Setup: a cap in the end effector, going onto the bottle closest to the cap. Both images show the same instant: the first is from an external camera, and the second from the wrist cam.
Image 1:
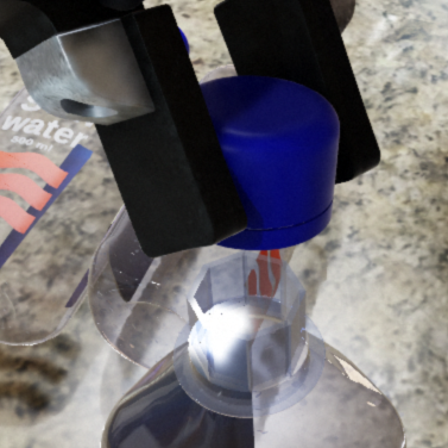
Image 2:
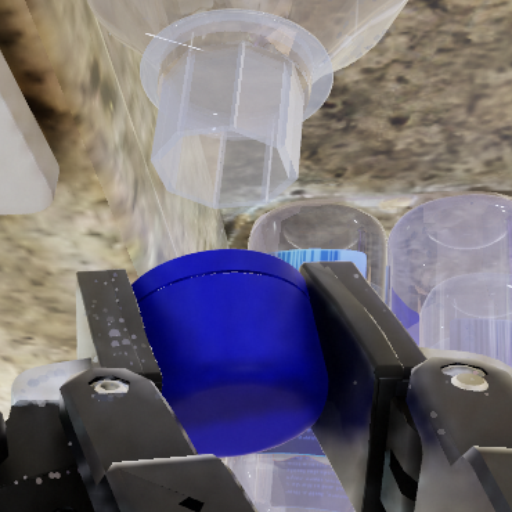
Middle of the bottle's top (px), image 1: (246, 293)
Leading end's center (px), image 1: (251, 208)
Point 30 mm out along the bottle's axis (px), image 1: (240, 182)
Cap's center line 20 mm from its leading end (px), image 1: (256, 105)
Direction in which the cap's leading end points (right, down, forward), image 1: [-0.07, 0.81, 0.58]
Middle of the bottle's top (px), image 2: (223, 169)
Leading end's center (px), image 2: (211, 304)
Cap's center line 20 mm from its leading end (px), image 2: (230, 418)
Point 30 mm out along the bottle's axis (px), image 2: (204, 330)
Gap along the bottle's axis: 24.4 mm
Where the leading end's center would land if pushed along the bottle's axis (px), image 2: (226, 176)
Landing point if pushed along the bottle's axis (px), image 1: (255, 296)
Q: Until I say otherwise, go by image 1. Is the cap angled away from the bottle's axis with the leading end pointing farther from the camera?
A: No
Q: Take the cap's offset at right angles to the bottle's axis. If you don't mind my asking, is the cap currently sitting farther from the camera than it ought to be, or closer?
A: closer
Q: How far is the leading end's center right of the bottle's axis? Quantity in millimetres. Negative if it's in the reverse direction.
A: 1.8
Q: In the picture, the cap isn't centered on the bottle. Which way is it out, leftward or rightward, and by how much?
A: Rightward, 1.8 mm
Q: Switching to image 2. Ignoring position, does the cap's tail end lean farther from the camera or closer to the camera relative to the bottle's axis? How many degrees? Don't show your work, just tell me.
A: Closer, 6°
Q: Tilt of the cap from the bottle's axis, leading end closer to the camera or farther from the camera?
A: Farther
